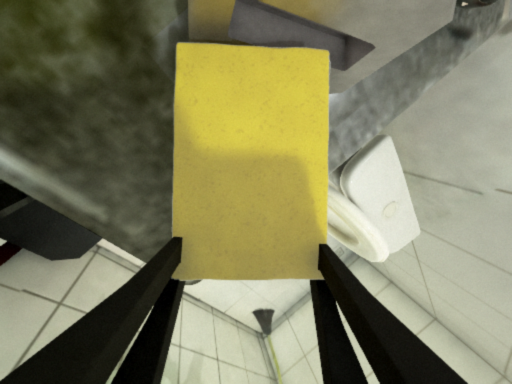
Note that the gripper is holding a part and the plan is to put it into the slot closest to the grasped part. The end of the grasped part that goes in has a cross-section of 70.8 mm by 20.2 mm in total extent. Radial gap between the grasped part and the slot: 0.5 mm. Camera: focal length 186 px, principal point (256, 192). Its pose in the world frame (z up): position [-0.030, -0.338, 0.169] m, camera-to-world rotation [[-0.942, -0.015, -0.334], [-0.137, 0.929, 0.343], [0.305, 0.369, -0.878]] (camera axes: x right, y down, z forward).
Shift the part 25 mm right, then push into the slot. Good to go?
Not yet. Twist the part 17 degrees clockwise, as seen from its back end. Then make that move, and guide it straight in.
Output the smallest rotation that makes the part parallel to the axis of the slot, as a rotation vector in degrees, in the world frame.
[0, 0, 0]
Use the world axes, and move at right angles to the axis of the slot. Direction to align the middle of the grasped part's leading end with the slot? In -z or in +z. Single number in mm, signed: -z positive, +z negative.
-10
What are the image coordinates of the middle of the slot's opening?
(303, 41)
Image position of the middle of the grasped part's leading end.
(253, 58)
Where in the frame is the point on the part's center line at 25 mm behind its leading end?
(252, 108)
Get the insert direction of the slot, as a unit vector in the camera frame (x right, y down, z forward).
[0.01, -1.00, 0.00]
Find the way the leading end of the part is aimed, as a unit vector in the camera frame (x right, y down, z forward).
[0.02, -1.00, 0.01]
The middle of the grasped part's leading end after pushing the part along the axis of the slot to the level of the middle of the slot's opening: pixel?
(253, 45)
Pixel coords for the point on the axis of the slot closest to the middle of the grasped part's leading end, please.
(303, 55)
